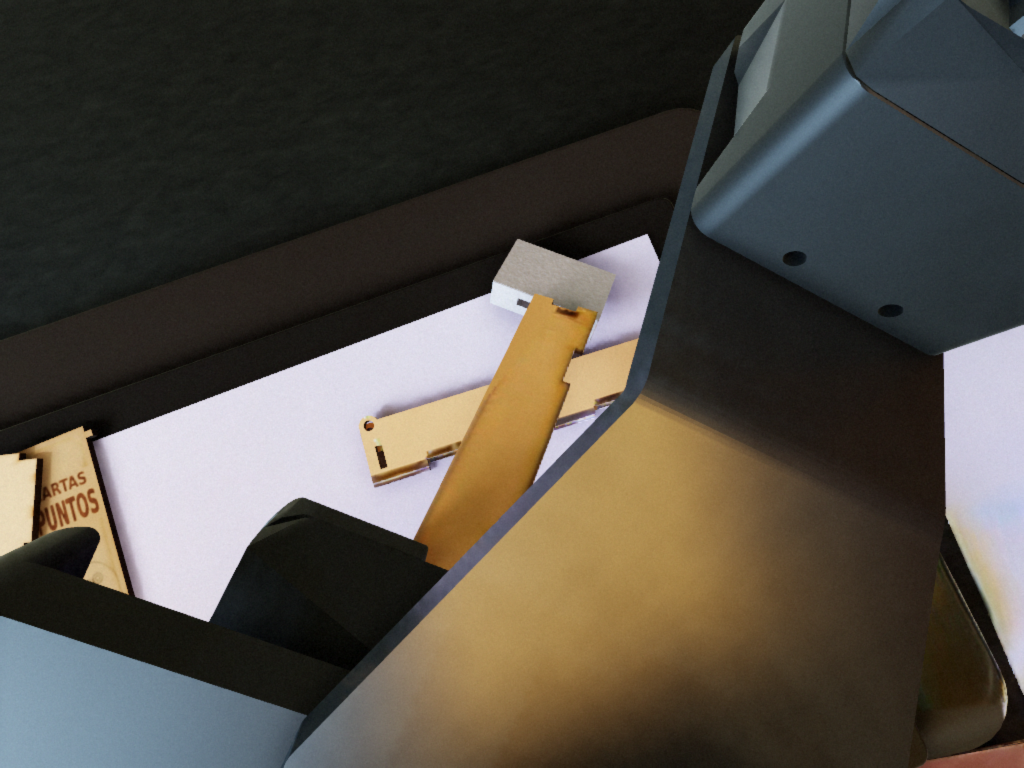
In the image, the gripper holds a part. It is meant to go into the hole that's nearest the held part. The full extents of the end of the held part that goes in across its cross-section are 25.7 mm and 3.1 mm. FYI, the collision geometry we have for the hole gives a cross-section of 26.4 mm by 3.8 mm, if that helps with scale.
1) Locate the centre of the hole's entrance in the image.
(546, 312)
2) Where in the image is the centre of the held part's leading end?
(565, 305)
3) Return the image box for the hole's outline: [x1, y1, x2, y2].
[516, 298, 578, 327]
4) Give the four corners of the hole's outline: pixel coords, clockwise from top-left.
(517, 298), (578, 320), (576, 327), (516, 304)
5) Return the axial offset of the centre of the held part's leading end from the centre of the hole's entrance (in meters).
0.0027 m
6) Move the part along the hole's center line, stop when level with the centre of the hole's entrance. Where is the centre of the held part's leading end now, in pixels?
(567, 300)
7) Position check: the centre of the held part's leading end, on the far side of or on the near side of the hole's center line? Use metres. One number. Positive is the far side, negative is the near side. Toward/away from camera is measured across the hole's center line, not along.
-0.0108
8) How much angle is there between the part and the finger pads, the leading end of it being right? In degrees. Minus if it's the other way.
5.0
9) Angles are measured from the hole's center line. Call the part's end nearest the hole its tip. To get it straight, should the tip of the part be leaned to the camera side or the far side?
Lean it 2.0° to the far side.
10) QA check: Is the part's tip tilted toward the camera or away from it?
The tip is tilted 2.0° toward the camera.
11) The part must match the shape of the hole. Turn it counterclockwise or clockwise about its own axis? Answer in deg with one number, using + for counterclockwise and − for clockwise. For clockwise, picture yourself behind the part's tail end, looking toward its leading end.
-6.1
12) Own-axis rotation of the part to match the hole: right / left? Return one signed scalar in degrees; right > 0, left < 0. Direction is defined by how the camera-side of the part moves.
6.1
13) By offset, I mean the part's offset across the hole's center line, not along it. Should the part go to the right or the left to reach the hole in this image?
The left
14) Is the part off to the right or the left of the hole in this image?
The right
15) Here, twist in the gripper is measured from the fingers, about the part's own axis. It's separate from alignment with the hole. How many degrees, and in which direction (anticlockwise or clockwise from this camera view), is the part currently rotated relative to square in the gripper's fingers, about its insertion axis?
19.3°, anticlockwise
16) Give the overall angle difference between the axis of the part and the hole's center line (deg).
2.0°
